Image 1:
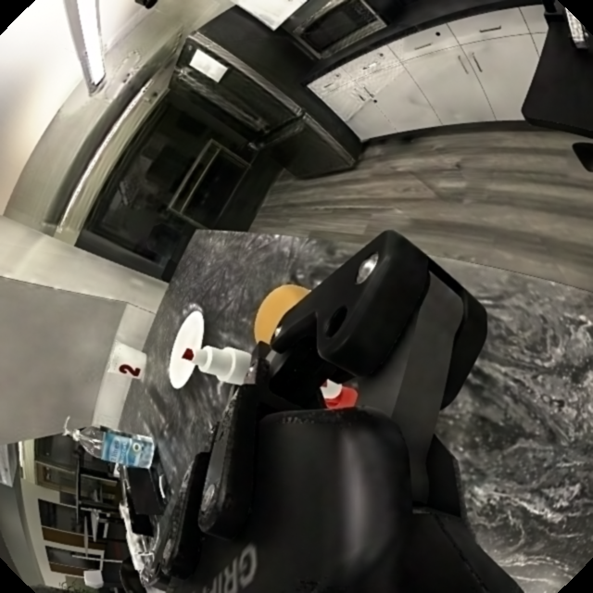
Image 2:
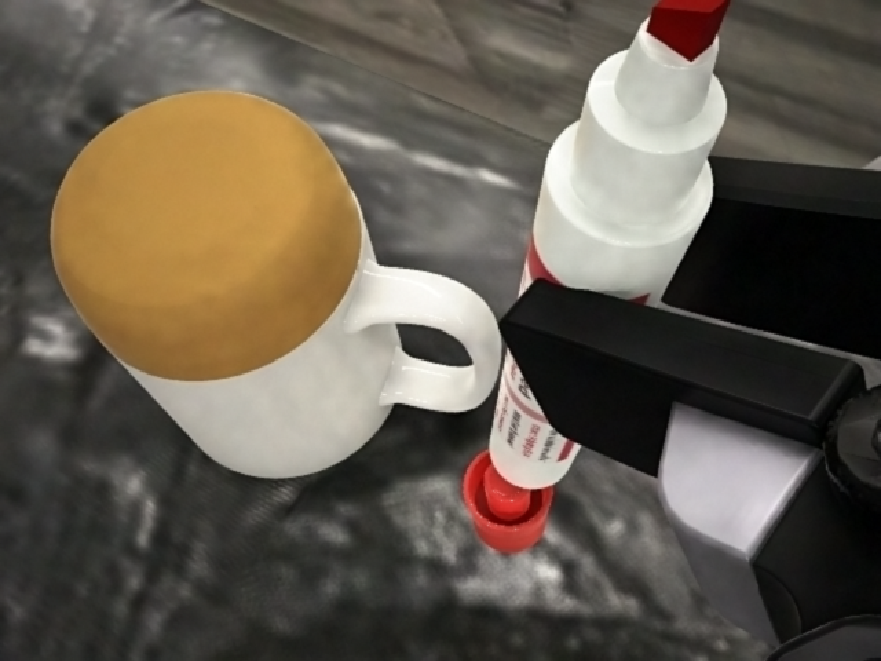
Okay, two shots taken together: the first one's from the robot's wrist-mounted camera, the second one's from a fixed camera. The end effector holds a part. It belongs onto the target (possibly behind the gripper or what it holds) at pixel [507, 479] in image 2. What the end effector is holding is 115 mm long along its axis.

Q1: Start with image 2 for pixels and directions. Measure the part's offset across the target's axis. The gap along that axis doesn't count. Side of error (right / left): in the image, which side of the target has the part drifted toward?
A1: Right
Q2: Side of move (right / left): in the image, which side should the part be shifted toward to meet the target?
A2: Left
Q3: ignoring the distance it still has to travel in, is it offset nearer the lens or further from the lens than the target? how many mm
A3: further from the lens, 6 mm
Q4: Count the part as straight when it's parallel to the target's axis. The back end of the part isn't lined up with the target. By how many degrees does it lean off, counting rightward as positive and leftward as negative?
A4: +5.7°
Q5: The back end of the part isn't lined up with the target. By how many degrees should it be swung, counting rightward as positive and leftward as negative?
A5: -5.7°
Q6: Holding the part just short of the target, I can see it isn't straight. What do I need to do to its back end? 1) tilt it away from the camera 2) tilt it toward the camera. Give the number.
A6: 1
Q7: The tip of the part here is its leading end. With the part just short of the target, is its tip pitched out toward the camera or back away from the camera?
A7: Back away from the camera
